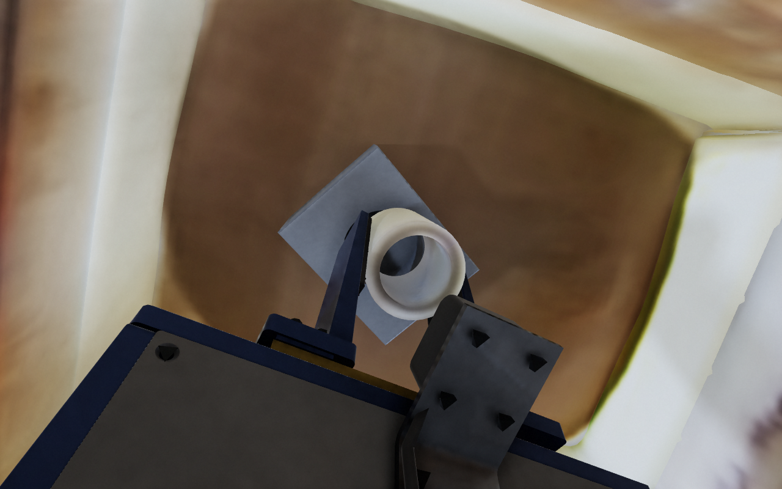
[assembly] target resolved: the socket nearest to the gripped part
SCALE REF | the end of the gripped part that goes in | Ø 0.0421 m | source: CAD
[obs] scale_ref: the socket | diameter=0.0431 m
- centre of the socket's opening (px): (383, 249)
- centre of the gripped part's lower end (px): (396, 247)
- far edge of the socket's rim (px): (393, 285)
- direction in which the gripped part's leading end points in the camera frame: [-0.17, -0.20, 0.96]
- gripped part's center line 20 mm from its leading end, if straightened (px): (399, 258)
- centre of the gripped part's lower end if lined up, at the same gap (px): (384, 253)
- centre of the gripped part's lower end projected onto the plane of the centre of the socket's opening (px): (394, 243)
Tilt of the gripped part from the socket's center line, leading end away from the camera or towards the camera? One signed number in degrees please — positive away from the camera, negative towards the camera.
1
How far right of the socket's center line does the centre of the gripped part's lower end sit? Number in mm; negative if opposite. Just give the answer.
6.8
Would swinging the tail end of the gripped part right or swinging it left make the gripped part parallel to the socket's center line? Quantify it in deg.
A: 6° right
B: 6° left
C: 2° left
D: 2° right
B
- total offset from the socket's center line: 7.0 mm
